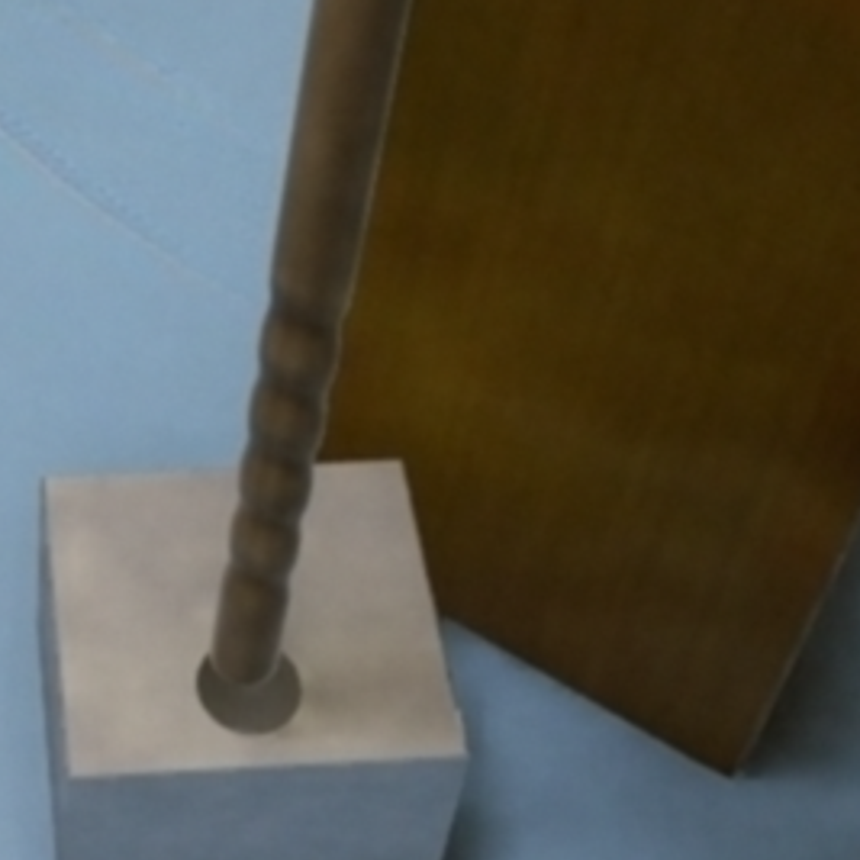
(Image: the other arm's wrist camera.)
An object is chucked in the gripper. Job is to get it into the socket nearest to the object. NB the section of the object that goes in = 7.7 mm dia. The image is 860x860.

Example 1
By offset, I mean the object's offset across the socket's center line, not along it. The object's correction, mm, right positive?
1.1 mm
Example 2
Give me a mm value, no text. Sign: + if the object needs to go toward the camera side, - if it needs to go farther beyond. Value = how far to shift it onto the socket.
-3.8
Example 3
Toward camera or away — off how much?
3.8 mm toward the camera.
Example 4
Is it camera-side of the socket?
Yes.
